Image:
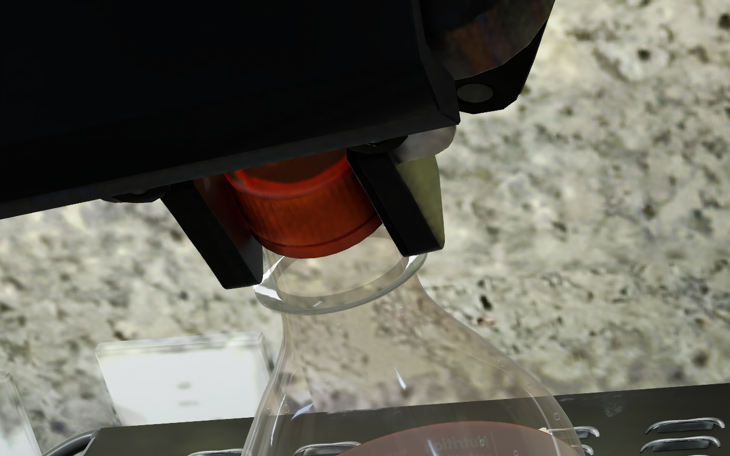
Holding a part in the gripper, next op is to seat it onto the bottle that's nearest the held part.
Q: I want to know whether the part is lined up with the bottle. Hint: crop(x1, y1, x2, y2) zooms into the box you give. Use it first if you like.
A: crop(100, 20, 460, 380)
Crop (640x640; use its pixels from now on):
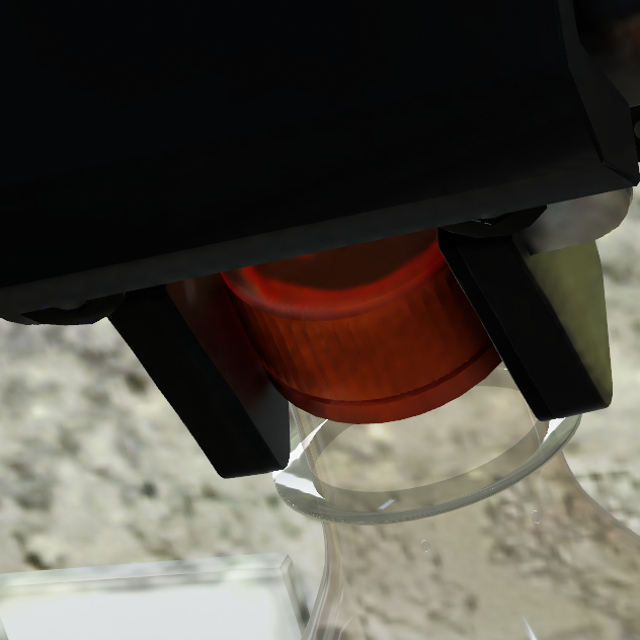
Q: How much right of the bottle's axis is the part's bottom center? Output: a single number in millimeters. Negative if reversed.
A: 0.7
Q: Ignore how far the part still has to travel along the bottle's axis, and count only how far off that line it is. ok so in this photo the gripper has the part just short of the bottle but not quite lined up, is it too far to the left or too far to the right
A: too far to the right
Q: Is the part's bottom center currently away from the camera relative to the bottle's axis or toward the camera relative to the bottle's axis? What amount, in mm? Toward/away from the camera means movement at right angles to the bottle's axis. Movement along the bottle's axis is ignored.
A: Away, 0.4 mm
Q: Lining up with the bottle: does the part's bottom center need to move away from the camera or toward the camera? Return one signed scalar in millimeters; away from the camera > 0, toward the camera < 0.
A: -0.4
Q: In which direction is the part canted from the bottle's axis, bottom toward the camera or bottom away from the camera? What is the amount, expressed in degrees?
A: Away, 22°
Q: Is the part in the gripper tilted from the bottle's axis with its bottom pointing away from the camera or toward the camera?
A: Away
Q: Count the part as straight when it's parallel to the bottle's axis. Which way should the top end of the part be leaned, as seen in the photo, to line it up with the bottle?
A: Right
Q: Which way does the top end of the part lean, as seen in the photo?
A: Left
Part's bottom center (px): (395, 308)
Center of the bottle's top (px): (424, 427)
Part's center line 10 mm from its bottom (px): (366, 246)
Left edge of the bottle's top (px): (270, 473)
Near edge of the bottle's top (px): (445, 498)
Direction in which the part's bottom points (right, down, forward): [0.28, 0.61, 0.74]
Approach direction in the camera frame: [0.25, 0.86, 0.43]
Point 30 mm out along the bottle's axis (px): (346, 169)
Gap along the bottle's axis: 13.6 mm
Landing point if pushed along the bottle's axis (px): (430, 423)
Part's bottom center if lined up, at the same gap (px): (389, 312)
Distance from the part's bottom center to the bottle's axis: 0.8 mm
